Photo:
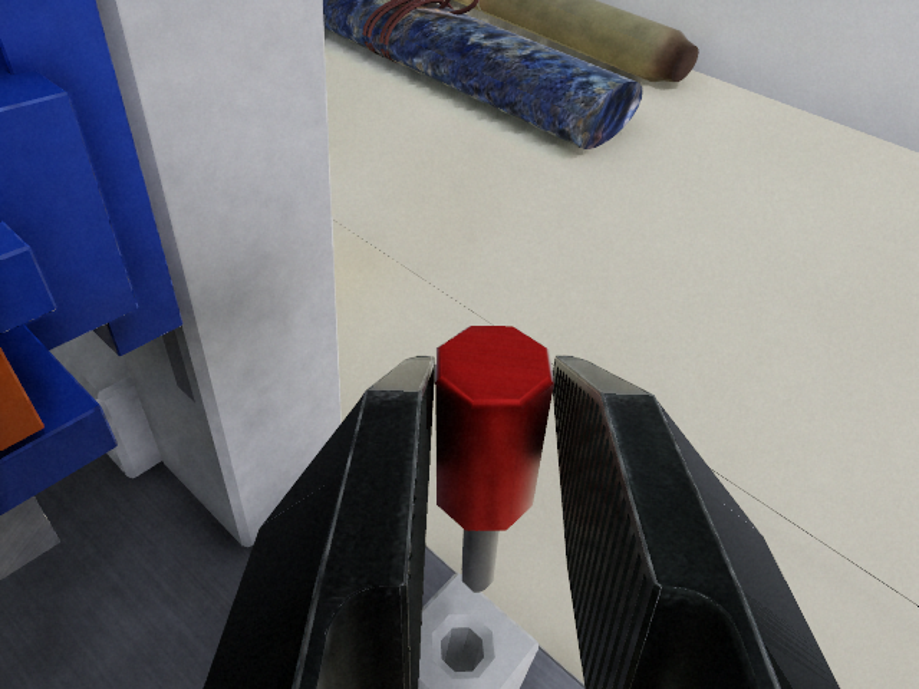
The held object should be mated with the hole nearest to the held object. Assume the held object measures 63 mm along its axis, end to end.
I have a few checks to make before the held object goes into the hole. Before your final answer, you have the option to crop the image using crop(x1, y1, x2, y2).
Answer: crop(340, 449, 580, 689)
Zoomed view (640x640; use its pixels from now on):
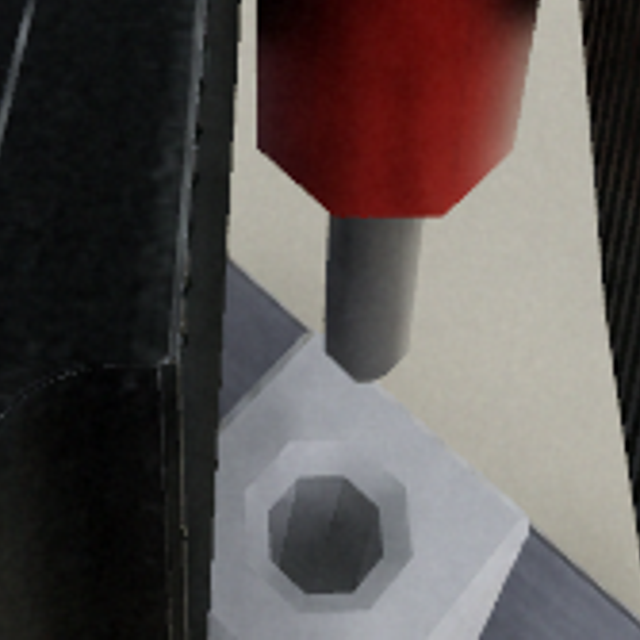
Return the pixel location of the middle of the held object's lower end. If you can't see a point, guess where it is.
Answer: [363, 367]
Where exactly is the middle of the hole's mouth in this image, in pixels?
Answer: [327, 523]
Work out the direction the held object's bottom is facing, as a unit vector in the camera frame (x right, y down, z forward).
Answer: [-0.02, 0.72, 0.69]
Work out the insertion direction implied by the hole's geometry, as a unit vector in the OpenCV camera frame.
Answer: [-0.10, 0.71, 0.69]
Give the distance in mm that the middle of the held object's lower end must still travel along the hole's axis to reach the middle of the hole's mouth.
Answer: 17.9 mm
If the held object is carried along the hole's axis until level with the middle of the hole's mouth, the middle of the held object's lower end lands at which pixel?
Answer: [337, 467]
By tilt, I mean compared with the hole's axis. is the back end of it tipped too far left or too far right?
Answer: left
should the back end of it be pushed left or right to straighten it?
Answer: right
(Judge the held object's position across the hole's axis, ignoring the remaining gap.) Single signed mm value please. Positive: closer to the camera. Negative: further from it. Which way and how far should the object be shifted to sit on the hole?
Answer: 4.4
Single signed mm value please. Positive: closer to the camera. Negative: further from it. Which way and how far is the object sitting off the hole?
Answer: -4.4
